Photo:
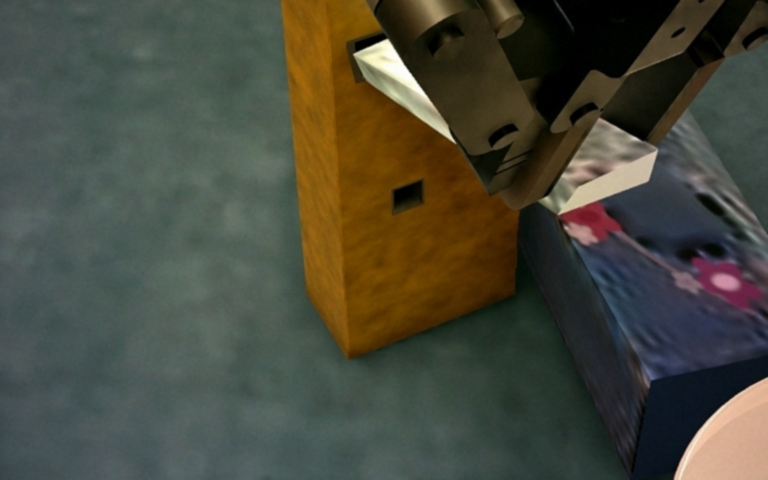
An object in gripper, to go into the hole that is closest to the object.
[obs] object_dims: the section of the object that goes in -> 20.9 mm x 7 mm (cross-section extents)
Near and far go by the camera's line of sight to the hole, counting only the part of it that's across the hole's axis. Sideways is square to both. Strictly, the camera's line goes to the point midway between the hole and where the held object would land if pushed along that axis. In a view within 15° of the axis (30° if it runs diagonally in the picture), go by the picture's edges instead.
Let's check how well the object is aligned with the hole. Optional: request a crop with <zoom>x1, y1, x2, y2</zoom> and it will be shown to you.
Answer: <zoom>290, 0, 520, 230</zoom>
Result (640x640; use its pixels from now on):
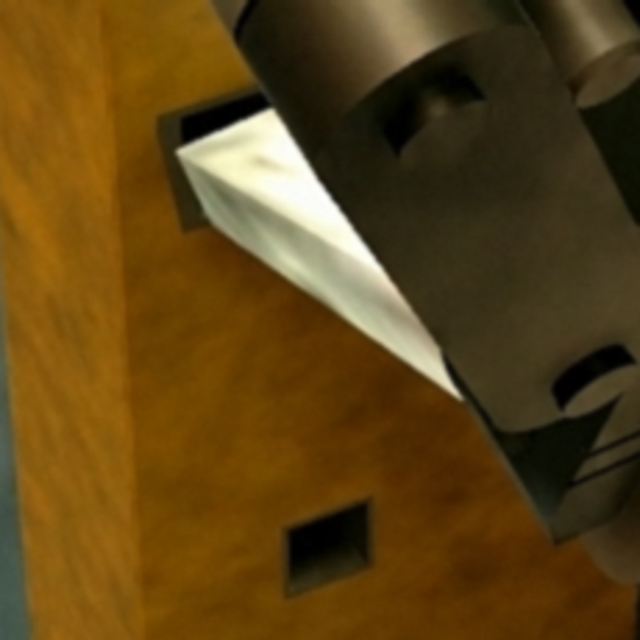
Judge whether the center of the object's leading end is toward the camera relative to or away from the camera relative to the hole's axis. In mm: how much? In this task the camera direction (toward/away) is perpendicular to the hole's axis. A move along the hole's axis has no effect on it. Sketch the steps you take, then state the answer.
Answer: Leading end at (287, 142), hole at (320, 125)
Gap along the axis ≈ 4.1 mm
Pushed straight in, it lands at (264, 113)
Its miss has a component of 44.9 px toward the camera
Scale that way ≈ 8.64 px/mm
Offset = 44.9 / 8.64 = 5.2 mm
=> toward, 5.2 mm
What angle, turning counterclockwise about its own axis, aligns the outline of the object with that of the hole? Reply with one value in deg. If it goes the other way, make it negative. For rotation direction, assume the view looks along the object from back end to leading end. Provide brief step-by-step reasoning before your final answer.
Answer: Across its leading end, its midline runs from (181, 188) to (390, 97)
Matched to the hole, that would run from (180, 185) to (391, 99)
So it's rolled about 1° counterclockwise
=> -1
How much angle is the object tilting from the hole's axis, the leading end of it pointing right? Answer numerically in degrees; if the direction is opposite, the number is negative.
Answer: -12
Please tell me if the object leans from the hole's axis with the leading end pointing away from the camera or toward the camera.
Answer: away
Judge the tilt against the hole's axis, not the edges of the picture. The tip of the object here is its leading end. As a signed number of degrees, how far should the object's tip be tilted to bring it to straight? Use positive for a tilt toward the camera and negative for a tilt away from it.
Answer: +10°
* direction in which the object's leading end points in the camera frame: [-0.51, -0.40, 0.76]
